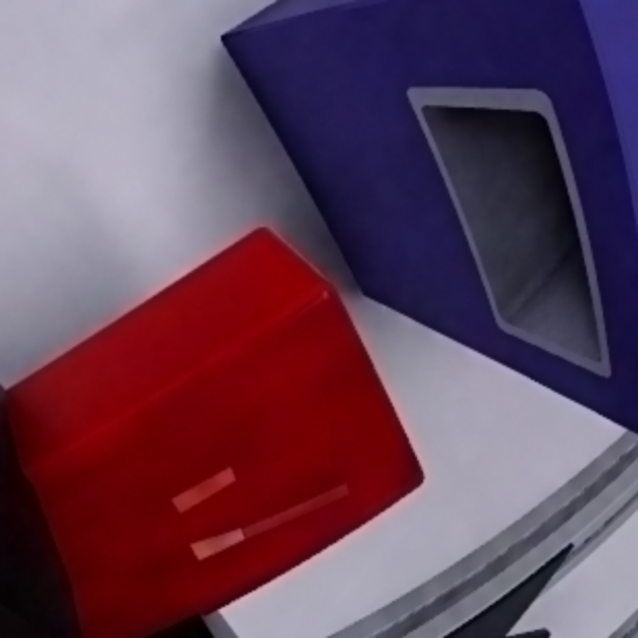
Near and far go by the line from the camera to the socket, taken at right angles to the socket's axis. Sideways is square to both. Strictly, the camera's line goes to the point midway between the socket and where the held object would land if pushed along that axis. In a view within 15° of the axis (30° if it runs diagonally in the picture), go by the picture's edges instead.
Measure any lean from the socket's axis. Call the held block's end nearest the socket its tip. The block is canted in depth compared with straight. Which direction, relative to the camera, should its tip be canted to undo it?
Away from the camera
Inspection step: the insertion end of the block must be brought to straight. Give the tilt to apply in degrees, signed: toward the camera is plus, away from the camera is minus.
-4.9°
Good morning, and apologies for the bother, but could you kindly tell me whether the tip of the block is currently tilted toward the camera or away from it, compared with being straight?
Toward
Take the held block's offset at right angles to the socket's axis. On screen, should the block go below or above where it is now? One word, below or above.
below
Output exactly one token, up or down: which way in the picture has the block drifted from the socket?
up
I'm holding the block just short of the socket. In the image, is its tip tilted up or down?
Down
